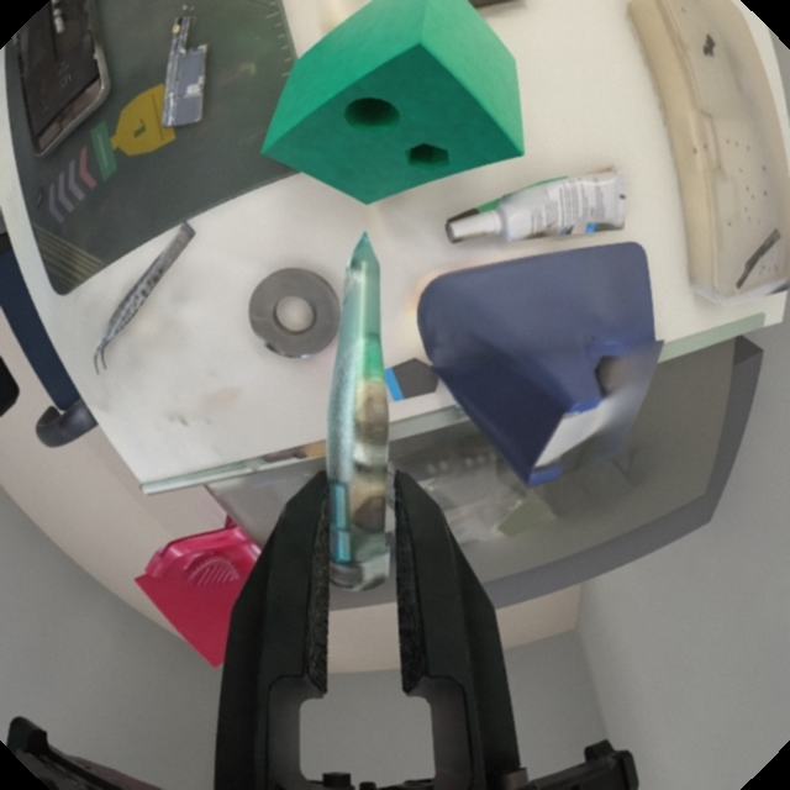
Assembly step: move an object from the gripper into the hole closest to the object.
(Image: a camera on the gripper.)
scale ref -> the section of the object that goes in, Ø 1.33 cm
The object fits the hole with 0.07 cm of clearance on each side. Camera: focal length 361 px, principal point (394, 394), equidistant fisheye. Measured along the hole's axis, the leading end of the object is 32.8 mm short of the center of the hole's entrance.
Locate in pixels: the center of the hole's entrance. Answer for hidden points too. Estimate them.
(372, 116)

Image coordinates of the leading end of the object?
(365, 229)

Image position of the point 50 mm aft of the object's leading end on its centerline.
(357, 436)

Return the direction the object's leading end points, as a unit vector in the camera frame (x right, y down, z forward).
[0.04, -0.99, -0.12]

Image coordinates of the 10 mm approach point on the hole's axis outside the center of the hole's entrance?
(366, 143)

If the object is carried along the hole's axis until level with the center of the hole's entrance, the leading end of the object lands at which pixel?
(381, 129)

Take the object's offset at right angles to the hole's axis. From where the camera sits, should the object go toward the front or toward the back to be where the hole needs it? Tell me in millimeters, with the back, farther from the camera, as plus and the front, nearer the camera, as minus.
-5 mm

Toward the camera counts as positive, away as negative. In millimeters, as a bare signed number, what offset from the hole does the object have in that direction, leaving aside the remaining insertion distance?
-5

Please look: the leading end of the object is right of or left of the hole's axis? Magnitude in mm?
right, 3 mm

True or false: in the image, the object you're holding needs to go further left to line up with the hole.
True

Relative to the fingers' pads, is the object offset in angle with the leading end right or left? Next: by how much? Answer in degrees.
left, 1°

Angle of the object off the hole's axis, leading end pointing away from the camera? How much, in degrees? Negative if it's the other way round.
-6

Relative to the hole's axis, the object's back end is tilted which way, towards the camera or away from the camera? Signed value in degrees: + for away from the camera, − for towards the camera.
6
